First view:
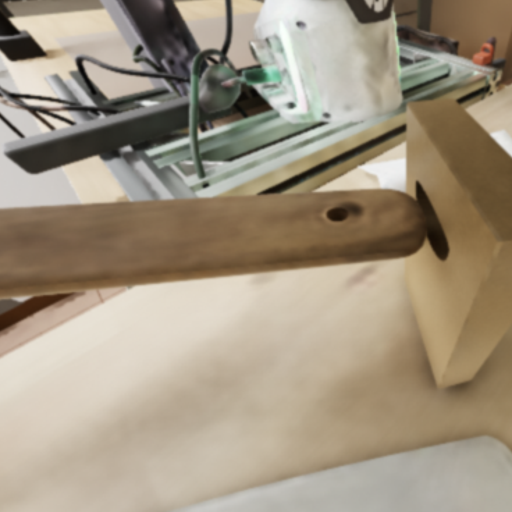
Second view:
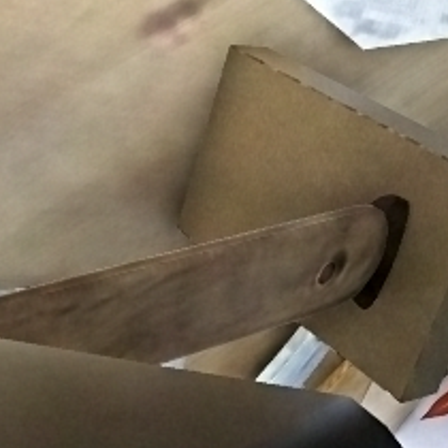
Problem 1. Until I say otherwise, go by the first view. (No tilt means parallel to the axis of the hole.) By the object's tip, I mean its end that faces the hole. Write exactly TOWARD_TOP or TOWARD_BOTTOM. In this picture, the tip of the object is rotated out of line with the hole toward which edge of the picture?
TOWARD_BOTTOM
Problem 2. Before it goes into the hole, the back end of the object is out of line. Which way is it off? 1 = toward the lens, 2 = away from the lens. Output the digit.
1
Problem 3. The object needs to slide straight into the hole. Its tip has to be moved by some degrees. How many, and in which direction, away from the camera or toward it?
5 degrees, toward the camera.
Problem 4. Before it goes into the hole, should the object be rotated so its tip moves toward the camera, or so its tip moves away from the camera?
It should be rotated so its tip moves toward the camera.
